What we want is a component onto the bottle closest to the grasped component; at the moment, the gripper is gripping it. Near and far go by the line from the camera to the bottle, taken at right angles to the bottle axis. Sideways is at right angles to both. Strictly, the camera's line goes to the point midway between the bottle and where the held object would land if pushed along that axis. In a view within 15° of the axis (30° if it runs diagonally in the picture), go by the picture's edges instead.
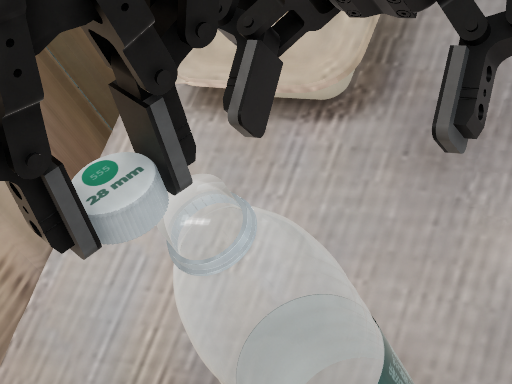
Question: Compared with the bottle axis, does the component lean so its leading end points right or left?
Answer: Left

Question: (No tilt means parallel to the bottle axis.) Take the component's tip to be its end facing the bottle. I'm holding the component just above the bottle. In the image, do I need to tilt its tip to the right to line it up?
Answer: Yes

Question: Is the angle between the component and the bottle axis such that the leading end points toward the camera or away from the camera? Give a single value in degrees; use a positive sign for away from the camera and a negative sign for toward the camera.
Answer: -5.5

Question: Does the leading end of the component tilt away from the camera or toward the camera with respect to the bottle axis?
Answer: Toward
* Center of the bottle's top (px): [191, 206]
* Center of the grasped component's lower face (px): [123, 211]
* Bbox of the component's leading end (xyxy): [78, 179, 169, 245]
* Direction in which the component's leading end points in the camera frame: [0.24, 0.73, 0.64]
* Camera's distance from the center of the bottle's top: 37.0 cm
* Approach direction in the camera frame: [0.37, 0.56, 0.74]
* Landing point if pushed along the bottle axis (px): [131, 220]
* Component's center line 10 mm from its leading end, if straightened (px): [109, 194]
